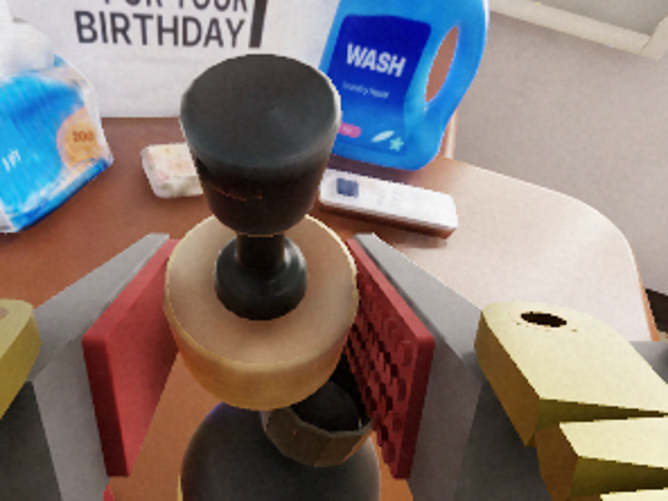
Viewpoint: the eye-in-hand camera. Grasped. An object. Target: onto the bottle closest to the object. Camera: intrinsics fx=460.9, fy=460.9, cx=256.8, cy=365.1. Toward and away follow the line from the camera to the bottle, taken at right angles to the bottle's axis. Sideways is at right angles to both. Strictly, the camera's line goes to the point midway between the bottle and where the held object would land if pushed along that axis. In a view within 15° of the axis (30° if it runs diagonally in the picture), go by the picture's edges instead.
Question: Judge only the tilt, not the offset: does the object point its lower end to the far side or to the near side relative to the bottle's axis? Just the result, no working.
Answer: Far side

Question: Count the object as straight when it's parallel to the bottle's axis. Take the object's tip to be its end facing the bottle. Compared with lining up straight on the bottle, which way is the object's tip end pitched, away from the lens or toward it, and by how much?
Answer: Away from the lens, 13.9°

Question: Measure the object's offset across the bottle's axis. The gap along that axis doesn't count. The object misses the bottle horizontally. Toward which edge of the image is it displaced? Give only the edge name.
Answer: left

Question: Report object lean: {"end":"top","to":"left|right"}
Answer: {"end":"top","to":"left"}

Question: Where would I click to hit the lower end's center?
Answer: (260, 334)

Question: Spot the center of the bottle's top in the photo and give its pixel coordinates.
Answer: (330, 382)

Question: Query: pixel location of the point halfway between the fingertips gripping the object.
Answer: (260, 286)

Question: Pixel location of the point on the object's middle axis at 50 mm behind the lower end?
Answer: (260, 157)

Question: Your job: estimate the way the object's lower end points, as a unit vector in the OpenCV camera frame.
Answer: [0.01, 0.40, 0.92]

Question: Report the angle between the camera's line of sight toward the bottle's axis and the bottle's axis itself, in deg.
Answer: 37.4 deg

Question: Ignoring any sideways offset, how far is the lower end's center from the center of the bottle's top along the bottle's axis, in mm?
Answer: 15.1 mm

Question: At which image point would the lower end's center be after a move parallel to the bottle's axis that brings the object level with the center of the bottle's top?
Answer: (251, 371)

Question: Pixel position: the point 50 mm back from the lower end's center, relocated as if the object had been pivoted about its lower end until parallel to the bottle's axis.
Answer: (317, 116)

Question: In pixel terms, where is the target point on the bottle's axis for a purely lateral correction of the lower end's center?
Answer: (349, 348)
